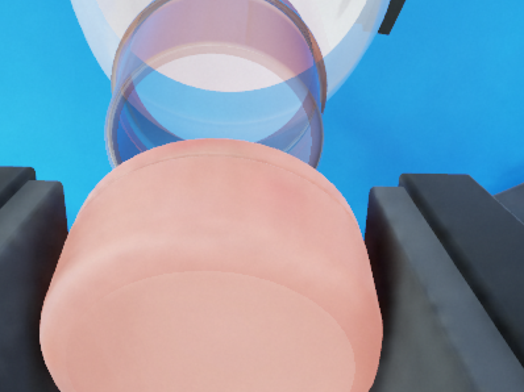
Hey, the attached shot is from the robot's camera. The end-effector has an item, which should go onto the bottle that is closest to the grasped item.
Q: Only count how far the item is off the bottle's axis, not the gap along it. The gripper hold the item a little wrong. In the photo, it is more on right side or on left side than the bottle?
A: Right side
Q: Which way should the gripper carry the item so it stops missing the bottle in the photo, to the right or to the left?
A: It should carry it to the left.
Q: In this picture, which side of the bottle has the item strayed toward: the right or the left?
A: It has strayed toward the right.
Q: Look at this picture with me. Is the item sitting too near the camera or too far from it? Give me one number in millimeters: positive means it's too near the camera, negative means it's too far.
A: -5 mm
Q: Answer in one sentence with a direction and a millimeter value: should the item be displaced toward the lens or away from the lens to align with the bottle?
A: It should be displaced 5 mm toward the lens.
